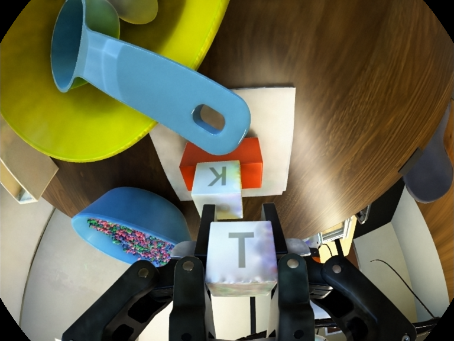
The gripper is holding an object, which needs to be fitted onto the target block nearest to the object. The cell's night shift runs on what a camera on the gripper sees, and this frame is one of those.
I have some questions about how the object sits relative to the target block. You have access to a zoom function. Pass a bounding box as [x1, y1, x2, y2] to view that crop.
[160, 130, 340, 310]
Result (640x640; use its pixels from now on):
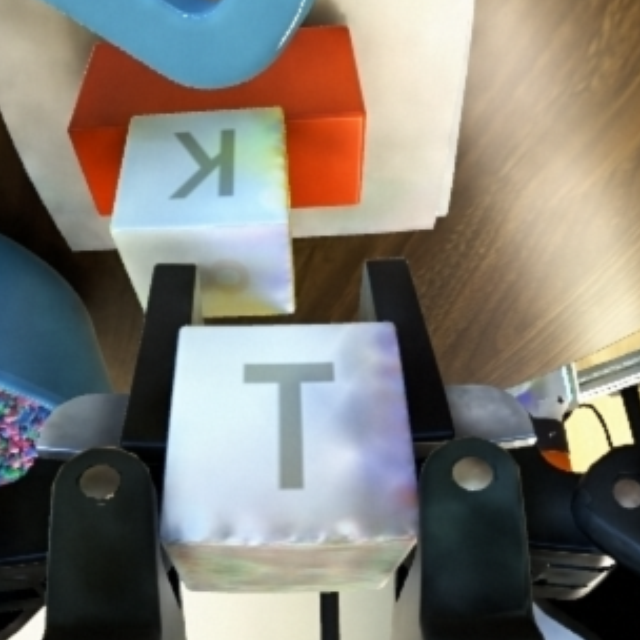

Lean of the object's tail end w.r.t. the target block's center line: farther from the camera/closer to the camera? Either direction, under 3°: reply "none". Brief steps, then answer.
If it were straight, the object would be seen about 66° from end-on
It's seen about 59° from end-on
Its tail end leans 66 - 59 = 7° closer to the camera, so its leading end points farther from the camera
Answer: closer

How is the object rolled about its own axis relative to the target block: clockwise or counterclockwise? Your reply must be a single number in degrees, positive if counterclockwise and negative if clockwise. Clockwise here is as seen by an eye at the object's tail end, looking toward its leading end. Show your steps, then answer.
Across its leading end, its midline runs from [188, 376] to [381, 374]
Matched to the target block, that would run from [189, 379] to [382, 371]
So it's rolled about 3° clockwise
Answer: -3

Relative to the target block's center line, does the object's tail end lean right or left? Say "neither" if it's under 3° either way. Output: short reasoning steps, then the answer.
Leading end at [285, 377]
30 mm back along its center line: [287, 567]
If it were straight, that would be at [288, 572]
The difference has a component of 2.7 px left
At about 7.69 px/mm, that's 2.7 / 7.69 = 0.4 mm
Its tail end leans asin(0.4 / 30) = 1° that way, so its leading end points right
Answer: neither

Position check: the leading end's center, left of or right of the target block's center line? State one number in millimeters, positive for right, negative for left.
12.6

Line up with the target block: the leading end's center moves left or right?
left

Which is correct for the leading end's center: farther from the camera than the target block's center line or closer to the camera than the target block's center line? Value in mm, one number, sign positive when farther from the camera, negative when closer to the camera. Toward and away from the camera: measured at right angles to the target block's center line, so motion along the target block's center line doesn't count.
-4.5

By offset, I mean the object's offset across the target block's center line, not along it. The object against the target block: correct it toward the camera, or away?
away

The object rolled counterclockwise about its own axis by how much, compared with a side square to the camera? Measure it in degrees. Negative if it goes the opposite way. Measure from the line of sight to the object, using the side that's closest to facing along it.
-2

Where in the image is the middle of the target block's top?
[209, 278]

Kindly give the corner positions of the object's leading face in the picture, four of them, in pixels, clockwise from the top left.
[178, 320], [396, 317], [369, 418], [197, 420]

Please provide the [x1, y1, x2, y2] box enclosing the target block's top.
[107, 222, 295, 320]

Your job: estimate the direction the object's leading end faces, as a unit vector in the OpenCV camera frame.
[0.03, -0.62, 0.79]

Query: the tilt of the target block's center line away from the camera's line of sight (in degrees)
57

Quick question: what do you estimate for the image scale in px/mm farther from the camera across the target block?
3.1

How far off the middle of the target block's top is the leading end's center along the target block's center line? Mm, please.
21.1 mm
